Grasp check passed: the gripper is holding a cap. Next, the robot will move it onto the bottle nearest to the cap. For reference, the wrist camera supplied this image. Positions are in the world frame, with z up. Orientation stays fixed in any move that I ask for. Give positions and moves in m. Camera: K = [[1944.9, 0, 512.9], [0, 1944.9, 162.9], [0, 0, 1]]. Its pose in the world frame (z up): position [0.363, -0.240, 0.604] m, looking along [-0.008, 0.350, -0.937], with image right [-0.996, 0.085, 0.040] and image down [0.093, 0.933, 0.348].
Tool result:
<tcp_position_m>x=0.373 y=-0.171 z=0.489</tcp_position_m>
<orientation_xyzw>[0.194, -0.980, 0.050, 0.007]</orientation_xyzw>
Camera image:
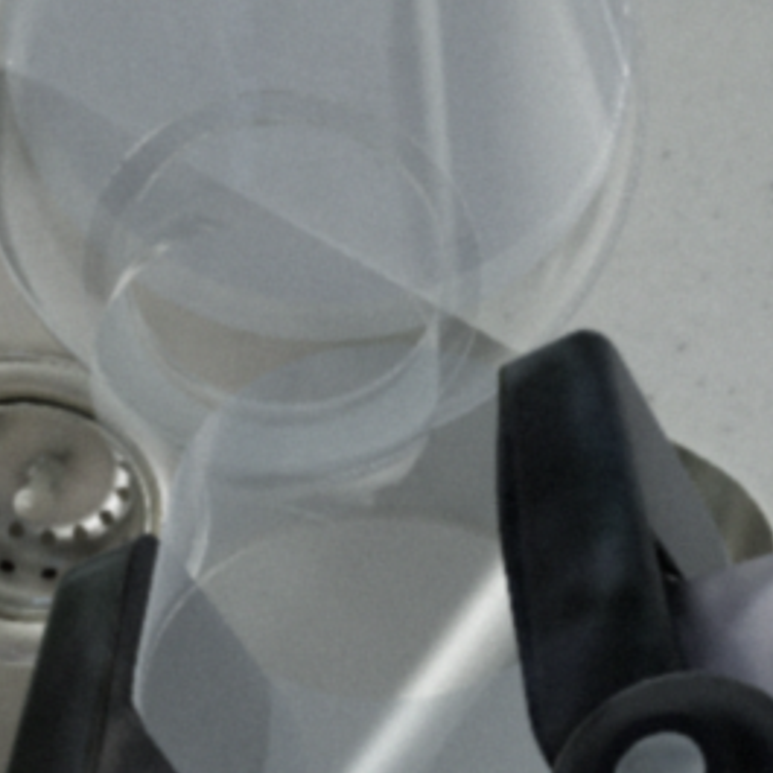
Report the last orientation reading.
[0.194, -0.980, 0.050, 0.007]

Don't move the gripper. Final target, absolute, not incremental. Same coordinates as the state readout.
x=0.373 y=-0.171 z=0.489
